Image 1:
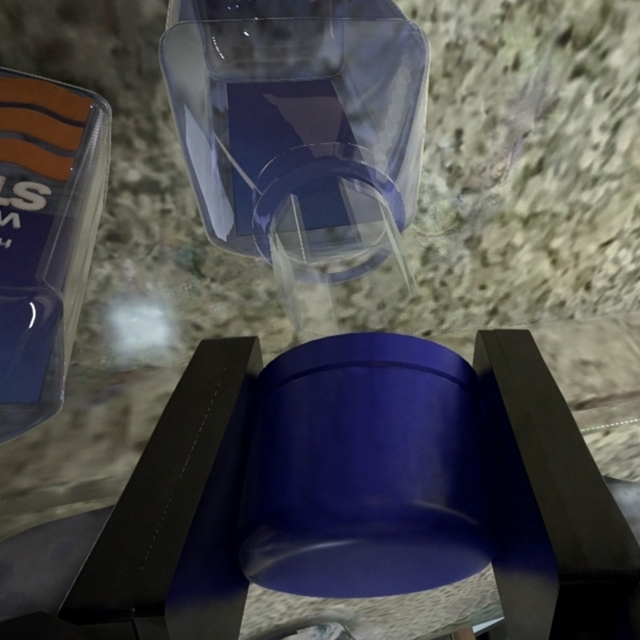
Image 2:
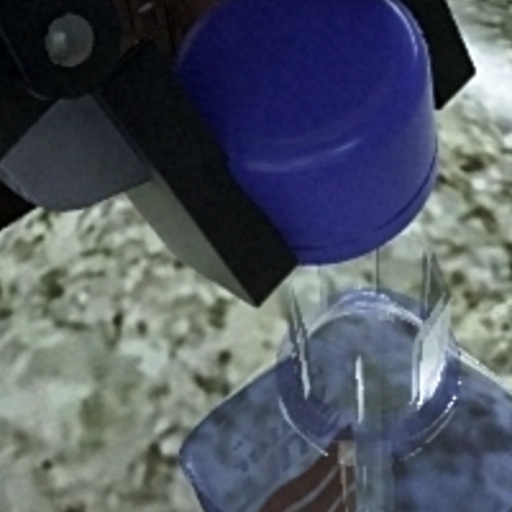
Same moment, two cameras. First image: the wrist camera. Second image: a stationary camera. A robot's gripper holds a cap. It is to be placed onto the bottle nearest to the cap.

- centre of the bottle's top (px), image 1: (352, 297)
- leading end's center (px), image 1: (369, 399)
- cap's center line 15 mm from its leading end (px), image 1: (369, 507)
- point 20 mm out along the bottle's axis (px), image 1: (376, 385)
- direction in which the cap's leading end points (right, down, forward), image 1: [-0.07, -0.76, 0.65]
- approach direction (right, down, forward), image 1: [-0.28, -0.70, 0.66]
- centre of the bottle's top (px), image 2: (367, 288)
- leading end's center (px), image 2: (320, 160)
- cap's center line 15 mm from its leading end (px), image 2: (302, 93)
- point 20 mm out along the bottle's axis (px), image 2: (365, 201)
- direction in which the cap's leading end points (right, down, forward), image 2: [0.06, 0.38, 0.92]
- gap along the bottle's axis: 26 mm
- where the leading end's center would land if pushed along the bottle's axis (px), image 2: (328, 278)
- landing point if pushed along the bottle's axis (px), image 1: (337, 276)
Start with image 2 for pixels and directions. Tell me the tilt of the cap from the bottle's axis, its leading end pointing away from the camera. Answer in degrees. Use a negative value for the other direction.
11
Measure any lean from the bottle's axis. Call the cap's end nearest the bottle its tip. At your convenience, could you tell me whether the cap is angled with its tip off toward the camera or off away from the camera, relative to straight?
Away
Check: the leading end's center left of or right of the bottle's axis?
left
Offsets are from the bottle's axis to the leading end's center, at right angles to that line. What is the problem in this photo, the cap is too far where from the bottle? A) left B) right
A
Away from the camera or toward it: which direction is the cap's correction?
Toward the camera.
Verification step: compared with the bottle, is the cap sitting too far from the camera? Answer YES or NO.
YES
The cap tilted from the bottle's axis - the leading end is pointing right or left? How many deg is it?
6 deg right
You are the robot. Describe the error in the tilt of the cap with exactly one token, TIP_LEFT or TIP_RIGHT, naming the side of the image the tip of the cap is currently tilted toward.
TIP_RIGHT
